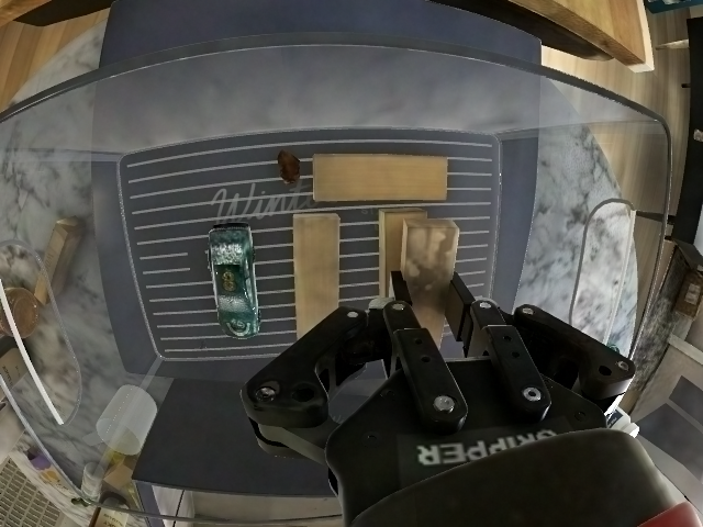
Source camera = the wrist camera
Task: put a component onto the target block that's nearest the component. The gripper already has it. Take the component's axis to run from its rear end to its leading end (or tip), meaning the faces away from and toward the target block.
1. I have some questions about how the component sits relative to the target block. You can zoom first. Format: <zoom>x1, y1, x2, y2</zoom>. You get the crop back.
<zoom>250, 180, 520, 450</zoom>
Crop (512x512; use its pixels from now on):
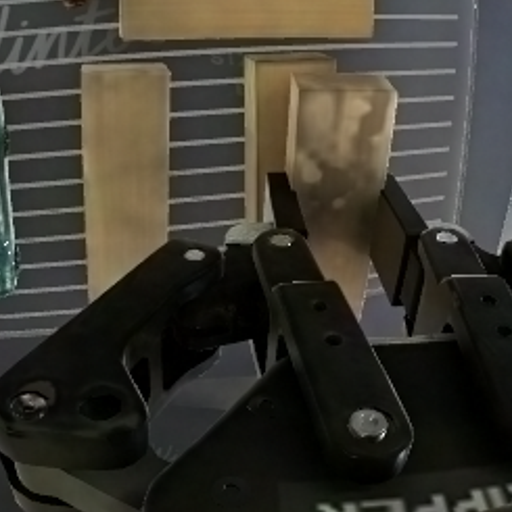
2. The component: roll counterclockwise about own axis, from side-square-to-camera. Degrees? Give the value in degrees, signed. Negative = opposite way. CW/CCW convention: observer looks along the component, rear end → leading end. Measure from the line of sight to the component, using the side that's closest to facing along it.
-23
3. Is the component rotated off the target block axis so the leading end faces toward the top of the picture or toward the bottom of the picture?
up
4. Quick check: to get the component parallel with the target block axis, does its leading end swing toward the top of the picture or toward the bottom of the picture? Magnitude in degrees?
down, 8°
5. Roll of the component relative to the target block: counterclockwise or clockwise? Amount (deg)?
clockwise, 1°
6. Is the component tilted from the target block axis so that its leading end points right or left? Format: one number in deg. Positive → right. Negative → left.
10
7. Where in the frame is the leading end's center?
(325, 196)
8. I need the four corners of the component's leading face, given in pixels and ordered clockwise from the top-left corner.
(291, 71), (383, 73), (350, 297), (273, 298)
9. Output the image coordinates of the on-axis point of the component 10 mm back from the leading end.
(331, 214)
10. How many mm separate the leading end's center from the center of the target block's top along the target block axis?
15 mm
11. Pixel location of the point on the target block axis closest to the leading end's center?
(311, 197)
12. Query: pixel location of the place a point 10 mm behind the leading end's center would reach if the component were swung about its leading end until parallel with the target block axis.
(338, 209)
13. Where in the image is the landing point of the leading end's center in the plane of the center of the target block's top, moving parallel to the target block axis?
(308, 179)
